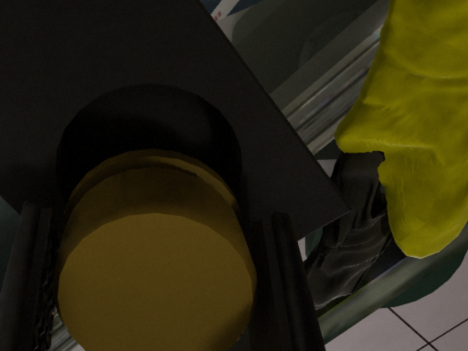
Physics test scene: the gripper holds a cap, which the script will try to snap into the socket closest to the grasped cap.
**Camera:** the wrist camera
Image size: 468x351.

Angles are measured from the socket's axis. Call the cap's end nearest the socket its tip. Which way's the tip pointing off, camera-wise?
Away from the camera.
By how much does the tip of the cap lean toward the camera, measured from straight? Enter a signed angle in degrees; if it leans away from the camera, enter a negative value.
-5°
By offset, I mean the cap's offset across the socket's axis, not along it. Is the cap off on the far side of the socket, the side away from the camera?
Yes
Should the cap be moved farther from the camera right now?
No
